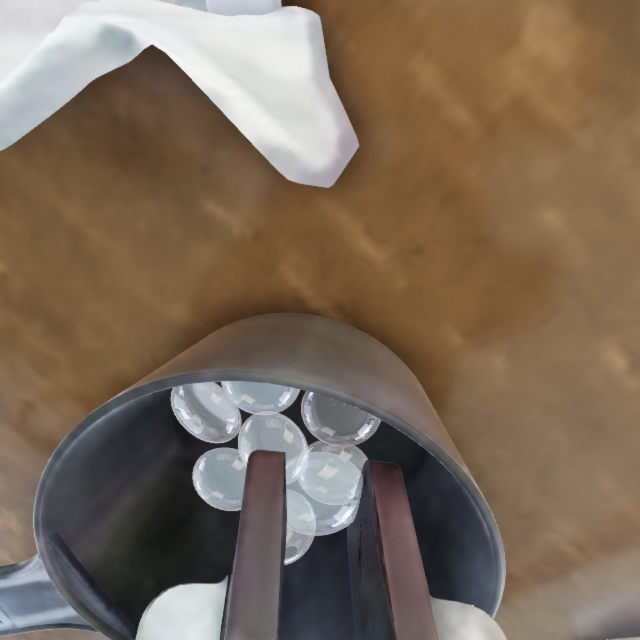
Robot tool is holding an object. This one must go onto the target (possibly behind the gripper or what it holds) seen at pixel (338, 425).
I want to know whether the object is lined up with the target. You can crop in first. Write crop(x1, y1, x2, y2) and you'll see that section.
crop(240, 370, 440, 570)
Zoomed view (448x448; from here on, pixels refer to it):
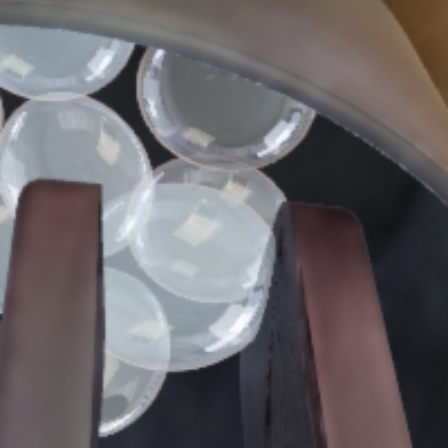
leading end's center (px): x=172, y=248
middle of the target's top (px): x=220, y=125
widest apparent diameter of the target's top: 112 px
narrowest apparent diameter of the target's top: 88 px
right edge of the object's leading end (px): x=270, y=255
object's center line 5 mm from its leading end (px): x=174, y=290
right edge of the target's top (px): x=276, y=136
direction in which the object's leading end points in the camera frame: [-0.04, -0.47, 0.88]
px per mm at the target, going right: 9.9
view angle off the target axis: 39 degrees
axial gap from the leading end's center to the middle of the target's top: 17 mm
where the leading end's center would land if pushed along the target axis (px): x=196, y=127
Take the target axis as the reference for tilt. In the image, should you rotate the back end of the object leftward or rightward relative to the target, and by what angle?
Leftward, 10°
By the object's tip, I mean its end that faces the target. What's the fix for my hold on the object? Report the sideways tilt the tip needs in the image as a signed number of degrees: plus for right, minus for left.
10°
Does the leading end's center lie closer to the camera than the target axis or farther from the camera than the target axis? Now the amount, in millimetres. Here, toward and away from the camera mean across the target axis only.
1 mm farther
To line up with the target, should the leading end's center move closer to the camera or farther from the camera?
closer
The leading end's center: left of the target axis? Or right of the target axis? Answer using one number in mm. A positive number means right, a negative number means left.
-2
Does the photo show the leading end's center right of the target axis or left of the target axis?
left
